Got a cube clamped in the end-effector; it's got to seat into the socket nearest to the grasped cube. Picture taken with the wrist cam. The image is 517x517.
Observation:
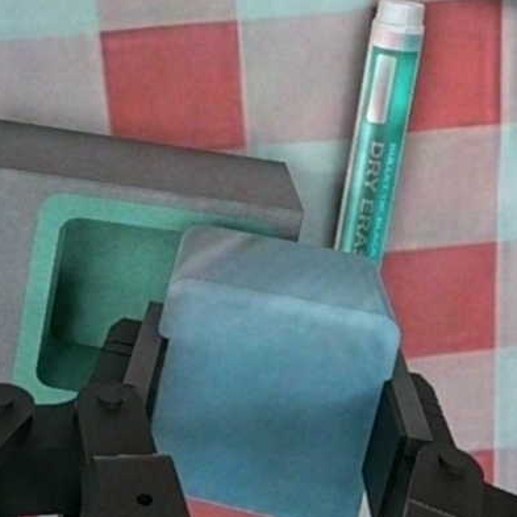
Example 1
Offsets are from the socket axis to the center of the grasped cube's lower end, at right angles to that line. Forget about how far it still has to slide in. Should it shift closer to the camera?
Yes
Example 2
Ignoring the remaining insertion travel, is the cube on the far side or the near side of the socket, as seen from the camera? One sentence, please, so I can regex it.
It is on the far side.
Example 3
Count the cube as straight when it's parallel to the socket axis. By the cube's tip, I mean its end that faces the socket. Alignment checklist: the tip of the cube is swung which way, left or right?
right
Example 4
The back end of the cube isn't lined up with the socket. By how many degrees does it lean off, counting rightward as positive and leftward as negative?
-5°
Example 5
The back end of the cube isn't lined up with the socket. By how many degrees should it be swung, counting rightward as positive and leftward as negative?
+5°
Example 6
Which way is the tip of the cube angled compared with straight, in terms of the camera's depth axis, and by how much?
Away from the camera, 4°
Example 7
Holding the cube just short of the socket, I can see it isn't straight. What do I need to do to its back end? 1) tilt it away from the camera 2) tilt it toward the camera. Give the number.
1
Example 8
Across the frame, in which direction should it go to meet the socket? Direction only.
left
